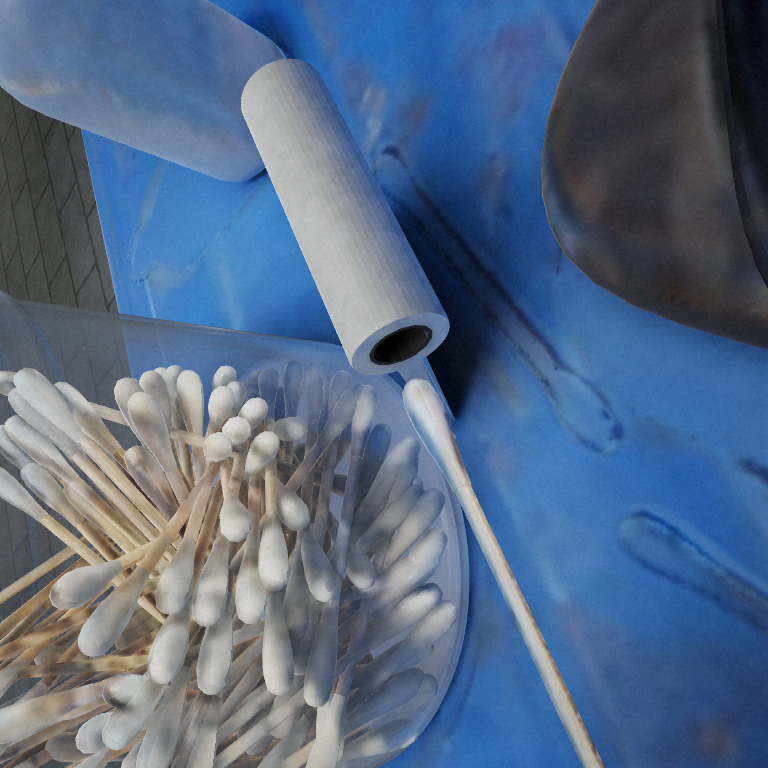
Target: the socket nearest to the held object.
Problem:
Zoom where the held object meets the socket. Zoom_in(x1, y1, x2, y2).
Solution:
zoom_in(240, 320, 610, 690)
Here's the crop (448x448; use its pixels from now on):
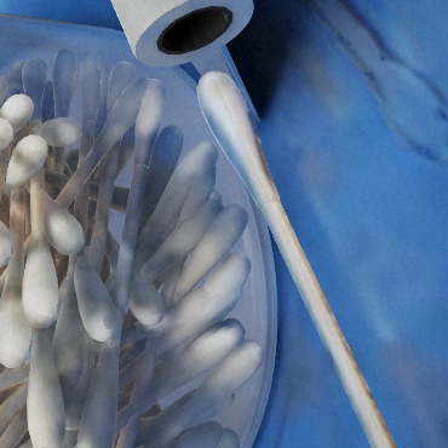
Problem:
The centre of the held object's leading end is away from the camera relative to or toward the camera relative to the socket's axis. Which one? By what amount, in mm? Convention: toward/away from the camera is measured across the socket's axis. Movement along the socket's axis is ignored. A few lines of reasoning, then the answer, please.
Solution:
Leading end at [208, 74], socket at [195, 31]
Gap along the axis ≈ 3.0 mm
Pushed straight in, it lands at [197, 51]
Its miss has a component of 19.2 px away from the camera
Scale that way ≈ 4.19 px/mm
Offset = 19.2 / 4.19 = 4.6 mm
=> 4.6 mm away
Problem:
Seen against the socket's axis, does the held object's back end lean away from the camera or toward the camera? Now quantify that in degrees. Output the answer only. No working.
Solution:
0°
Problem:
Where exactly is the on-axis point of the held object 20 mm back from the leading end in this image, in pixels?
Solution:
[292, 252]
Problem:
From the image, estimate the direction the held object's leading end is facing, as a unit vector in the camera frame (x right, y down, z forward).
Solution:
[-0.37, -0.83, 0.41]
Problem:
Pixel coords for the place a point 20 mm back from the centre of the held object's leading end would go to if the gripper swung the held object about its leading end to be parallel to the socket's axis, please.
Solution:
[292, 252]
